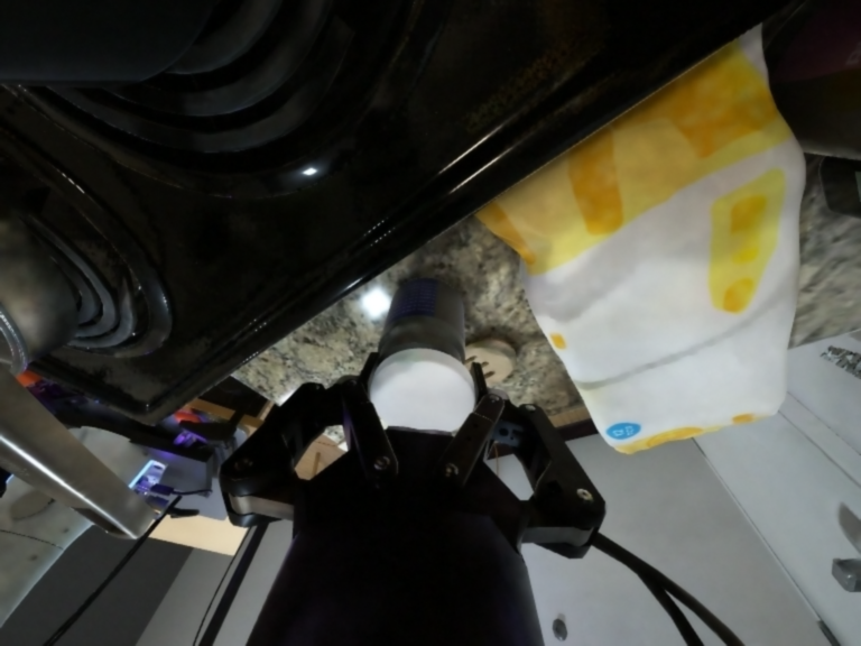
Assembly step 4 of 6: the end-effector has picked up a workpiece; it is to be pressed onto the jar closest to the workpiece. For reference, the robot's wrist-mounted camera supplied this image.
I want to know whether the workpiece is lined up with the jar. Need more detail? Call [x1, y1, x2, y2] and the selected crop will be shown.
[340, 270, 530, 460]
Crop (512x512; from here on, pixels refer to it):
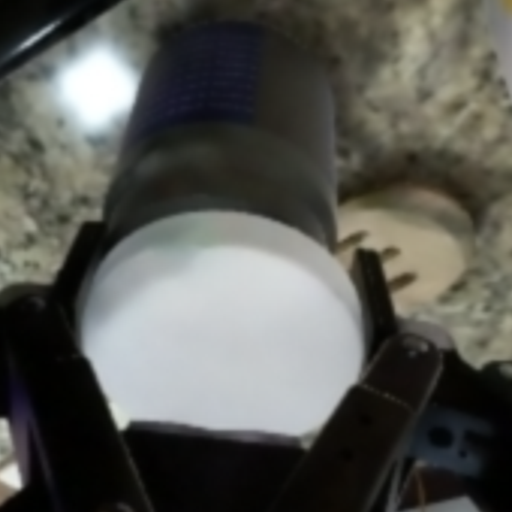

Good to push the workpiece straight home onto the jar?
No. Swing the workpiece's rear end 7° farther from the camera, pivoting on its leading end. Move the workpiece 4.2 mm left. Then push it straight on.
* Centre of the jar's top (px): (212,282)
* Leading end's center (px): (224,321)
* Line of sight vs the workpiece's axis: 45°
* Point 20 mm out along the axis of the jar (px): (202,349)
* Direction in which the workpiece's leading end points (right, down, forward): [0.06, -0.51, 0.86]
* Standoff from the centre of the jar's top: 11.3 mm
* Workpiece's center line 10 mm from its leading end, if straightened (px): (220,356)
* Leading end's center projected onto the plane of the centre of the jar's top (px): (229,285)
